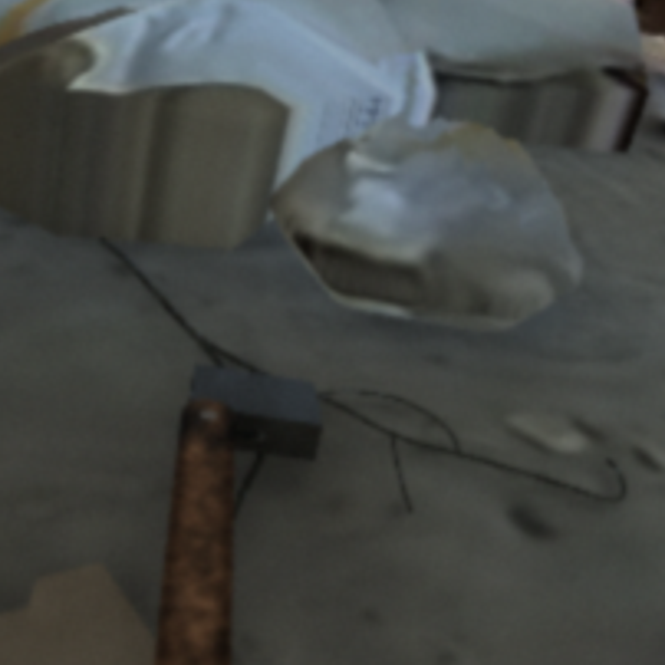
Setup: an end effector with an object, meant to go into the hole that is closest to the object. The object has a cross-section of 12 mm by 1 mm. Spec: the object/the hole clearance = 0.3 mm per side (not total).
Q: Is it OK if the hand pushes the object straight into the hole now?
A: Not yet. Swing the object's tail end 6 deg towards the camera, pivoting on its leading end. Twist it 3 deg clockwise, as seen from its tail end. Shift the object 5.3 mm right and 8.4 mm away from the camera. Then guide it straight in.
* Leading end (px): (209, 401)
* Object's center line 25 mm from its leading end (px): (205, 458)
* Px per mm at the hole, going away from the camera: 4.0
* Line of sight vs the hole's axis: 23 deg
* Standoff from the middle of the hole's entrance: 2.0 mm
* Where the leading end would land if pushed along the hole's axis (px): (209, 398)
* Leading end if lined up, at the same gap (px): (232, 436)
